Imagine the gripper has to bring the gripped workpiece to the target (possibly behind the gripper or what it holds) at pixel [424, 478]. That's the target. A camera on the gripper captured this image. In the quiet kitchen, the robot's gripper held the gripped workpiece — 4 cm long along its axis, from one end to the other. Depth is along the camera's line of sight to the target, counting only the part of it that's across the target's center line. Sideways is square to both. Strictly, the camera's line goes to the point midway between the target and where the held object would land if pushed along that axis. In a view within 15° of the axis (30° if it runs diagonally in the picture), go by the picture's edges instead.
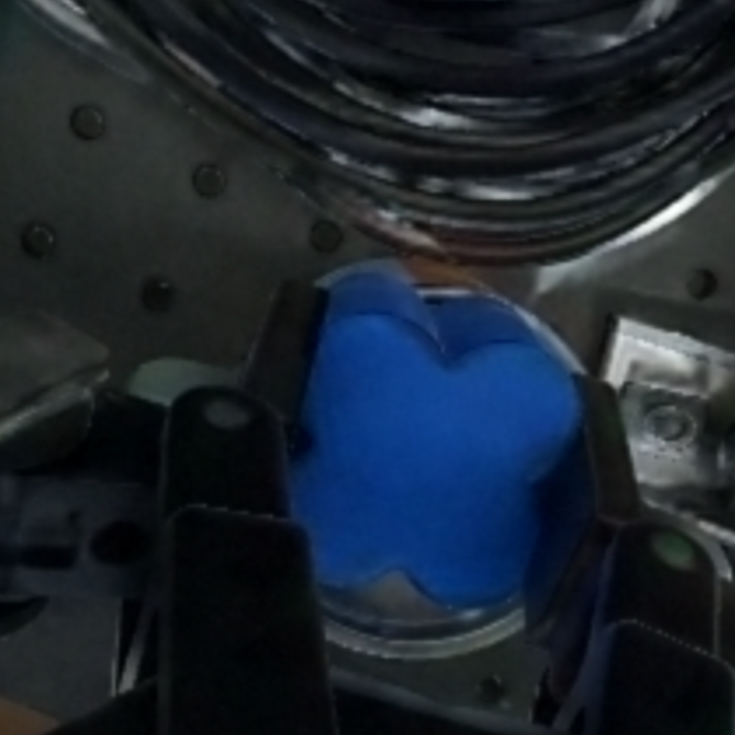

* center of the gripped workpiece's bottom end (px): [409, 395]
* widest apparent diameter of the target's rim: 346 px
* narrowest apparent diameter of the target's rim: 328 px
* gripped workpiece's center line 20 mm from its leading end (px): [416, 426]
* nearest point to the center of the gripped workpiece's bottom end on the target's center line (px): [425, 482]
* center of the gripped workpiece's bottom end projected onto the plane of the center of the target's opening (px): [408, 392]

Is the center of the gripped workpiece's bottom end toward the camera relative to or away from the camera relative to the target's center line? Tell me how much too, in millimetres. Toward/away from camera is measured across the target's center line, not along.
toward, 15 mm

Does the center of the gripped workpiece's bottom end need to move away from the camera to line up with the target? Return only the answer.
yes

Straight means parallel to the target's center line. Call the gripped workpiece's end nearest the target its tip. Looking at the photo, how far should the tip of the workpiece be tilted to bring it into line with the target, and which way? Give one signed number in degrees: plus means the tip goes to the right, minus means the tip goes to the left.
-3°

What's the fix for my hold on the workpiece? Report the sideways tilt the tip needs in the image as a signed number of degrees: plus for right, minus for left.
-3°
